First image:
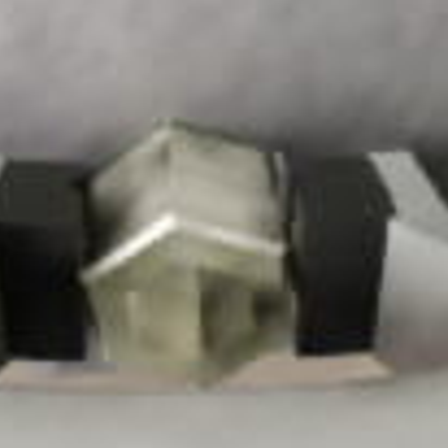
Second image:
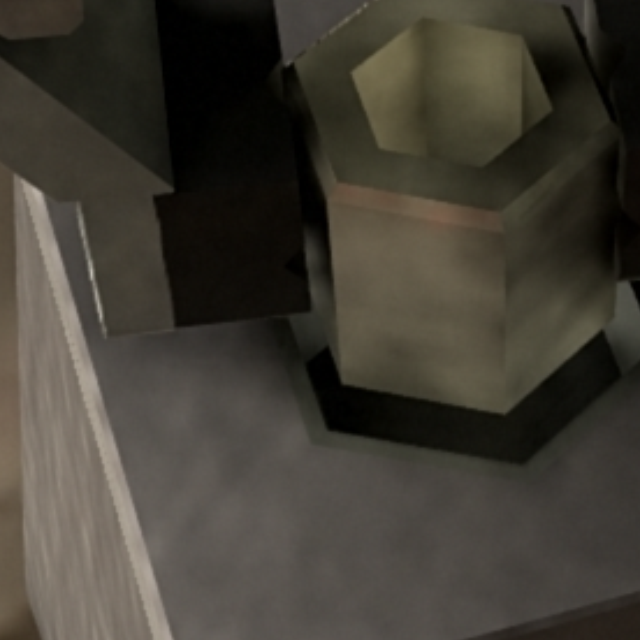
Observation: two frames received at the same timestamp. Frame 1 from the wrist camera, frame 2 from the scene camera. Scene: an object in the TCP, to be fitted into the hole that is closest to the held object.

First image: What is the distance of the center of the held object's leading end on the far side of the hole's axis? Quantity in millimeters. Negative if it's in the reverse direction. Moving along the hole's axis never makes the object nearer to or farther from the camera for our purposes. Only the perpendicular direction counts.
-2
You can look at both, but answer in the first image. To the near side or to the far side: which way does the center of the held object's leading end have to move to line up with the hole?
far side
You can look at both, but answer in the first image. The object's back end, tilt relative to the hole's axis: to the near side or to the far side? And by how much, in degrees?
1° to the near side
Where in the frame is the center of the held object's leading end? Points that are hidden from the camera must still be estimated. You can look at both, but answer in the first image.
[186, 205]
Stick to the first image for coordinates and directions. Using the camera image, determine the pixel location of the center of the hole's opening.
[189, 215]
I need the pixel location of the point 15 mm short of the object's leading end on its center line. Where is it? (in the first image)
[189, 274]
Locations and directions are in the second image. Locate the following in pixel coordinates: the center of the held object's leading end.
[456, 287]
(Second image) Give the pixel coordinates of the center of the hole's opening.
[465, 312]
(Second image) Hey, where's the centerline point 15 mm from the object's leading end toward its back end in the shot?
[453, 157]
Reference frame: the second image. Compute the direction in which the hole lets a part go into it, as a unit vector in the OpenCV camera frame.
[-0.08, 0.52, 0.85]
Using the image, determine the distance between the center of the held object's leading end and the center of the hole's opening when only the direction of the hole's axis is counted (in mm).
1
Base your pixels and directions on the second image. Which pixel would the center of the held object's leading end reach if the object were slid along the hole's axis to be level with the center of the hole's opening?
[456, 292]
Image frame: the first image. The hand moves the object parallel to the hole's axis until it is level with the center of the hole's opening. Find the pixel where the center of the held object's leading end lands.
[186, 203]
